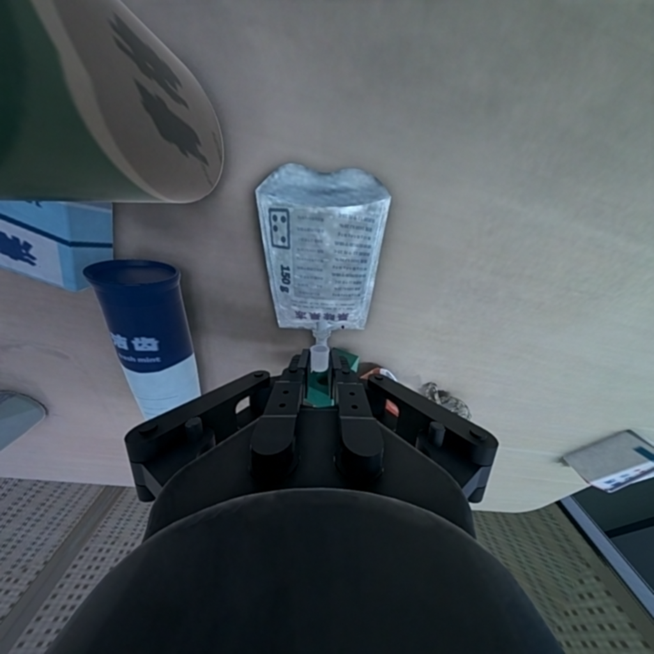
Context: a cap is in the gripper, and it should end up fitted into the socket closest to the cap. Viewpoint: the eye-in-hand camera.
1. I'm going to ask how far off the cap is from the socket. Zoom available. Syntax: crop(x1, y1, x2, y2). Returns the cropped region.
crop(260, 310, 360, 410)
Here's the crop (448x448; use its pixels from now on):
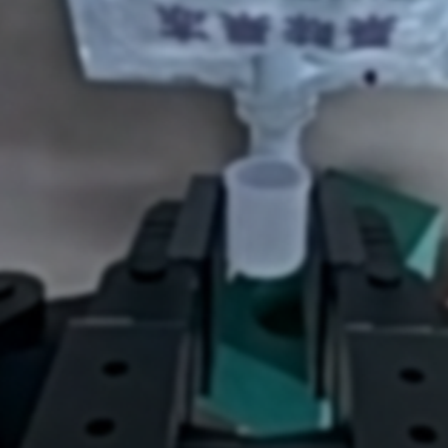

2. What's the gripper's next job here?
Tilt the cap's rear end 13° toward the camera, pivoting on its leading end. Shift the cap 5.5 mm right. Then push it straight in.
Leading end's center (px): (264, 260)
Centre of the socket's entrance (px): (292, 304)
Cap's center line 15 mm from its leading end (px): (267, 184)
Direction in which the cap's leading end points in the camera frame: [-0.04, 0.95, 0.32]
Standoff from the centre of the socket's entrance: 11.0 mm
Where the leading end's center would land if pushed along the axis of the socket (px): (263, 304)
